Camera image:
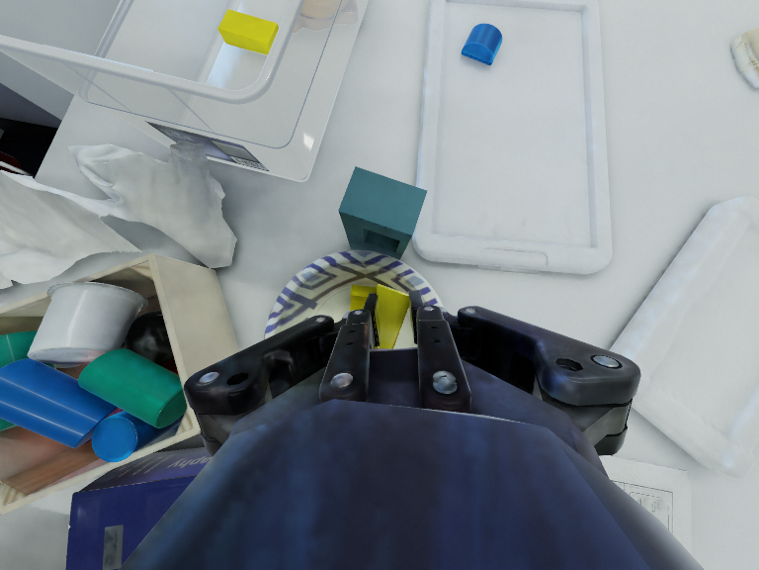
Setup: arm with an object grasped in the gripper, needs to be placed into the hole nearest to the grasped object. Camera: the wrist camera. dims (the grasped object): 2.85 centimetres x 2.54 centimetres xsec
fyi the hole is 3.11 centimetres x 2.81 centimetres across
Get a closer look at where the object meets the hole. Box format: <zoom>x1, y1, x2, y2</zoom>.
<zoom>310, 200, 460, 350</zoom>
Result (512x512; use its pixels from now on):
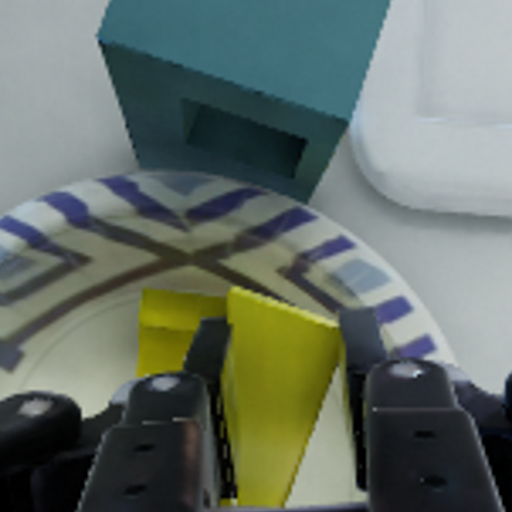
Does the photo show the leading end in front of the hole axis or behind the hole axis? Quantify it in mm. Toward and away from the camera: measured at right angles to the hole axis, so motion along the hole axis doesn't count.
Can't tell exactly from this view: probably between 8 mm in front and 3 mm behind. I'd look again from closer, or from another side.
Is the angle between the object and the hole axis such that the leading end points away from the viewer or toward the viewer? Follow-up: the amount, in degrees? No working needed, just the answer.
toward, 9.9°
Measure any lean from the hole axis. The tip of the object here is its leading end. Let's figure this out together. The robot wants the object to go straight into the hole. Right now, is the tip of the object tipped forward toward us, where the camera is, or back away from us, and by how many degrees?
Forward toward us, 9.9 degrees.
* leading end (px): [286, 306]
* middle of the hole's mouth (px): [241, 141]
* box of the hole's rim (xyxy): [180, 96, 308, 179]
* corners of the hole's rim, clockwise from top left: [180, 96], [308, 139], [292, 179], [185, 143]
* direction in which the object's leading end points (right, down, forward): [0.34, -0.94, -0.04]
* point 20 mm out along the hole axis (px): [212, 222]
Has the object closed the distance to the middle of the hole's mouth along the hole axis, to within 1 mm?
no
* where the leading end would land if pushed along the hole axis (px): [334, 165]
